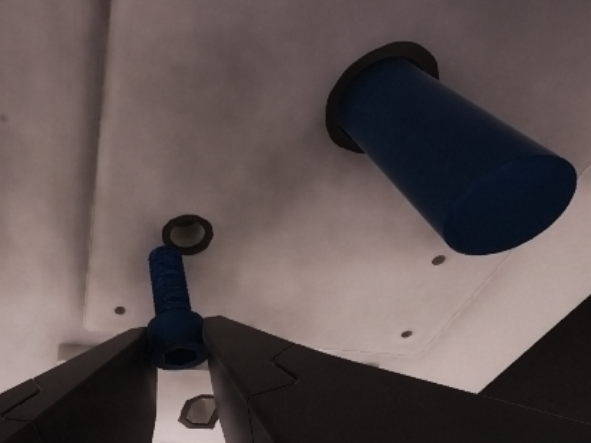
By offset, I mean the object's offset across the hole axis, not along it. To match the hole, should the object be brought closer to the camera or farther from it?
Closer

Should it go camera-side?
Yes.

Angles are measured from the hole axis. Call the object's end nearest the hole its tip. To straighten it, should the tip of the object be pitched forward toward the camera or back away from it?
The tip should be pitched back away from the camera.

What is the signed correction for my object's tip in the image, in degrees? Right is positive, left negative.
2°

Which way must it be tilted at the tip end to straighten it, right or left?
right

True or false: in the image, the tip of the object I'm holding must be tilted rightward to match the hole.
True

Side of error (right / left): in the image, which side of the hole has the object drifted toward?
Left
